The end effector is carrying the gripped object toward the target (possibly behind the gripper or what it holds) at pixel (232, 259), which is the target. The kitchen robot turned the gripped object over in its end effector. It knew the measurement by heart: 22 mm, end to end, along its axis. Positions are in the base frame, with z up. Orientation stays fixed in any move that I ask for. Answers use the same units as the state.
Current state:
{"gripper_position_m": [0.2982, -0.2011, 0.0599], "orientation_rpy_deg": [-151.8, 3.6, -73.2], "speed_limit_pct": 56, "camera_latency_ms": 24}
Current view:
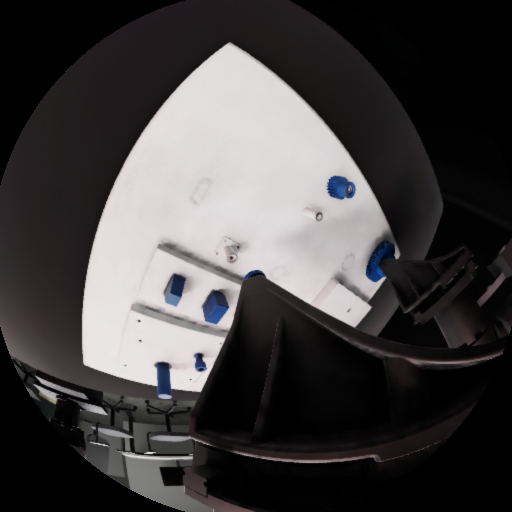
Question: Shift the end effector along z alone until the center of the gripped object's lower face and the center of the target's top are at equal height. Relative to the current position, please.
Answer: [0.0000, 0.0000, -0.0285]
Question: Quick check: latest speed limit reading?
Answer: 56%
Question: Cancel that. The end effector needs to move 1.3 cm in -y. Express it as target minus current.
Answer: [0.0000, -0.0130, 0.0000]
